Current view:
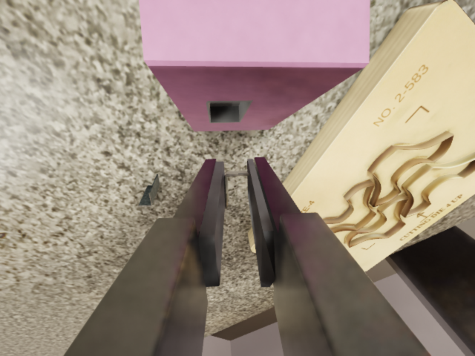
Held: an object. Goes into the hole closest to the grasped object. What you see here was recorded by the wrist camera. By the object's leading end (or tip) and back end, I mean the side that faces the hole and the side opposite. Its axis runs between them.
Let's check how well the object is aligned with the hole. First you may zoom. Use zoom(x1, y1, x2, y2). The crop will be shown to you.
zoom(160, 80, 300, 220)
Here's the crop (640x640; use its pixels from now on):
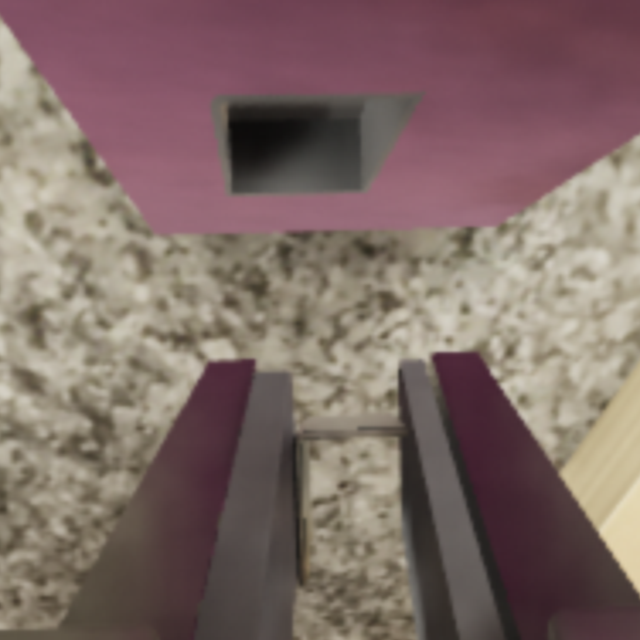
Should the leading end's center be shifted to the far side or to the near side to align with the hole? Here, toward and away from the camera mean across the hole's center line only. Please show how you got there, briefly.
Leading end at (348, 421), hole at (305, 155)
Gap along the axis ≈ 22.7 mm
Pushed straight in, it lands at (337, 162)
Its miss has a component of 8.7 px to the far side
Scale that way ≈ 2.96 px/mm
Offset = 8.7 / 2.96 = 2.9 mm
Answer: Near side
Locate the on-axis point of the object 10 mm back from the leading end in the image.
(352, 531)
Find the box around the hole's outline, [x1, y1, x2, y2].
[218, 99, 412, 193]
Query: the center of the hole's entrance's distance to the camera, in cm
7.6 cm
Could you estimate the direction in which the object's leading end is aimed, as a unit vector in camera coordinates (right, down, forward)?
[-0.04, -1.00, -0.08]
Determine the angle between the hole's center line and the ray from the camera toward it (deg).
76
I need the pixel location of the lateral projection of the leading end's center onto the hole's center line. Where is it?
(318, 424)
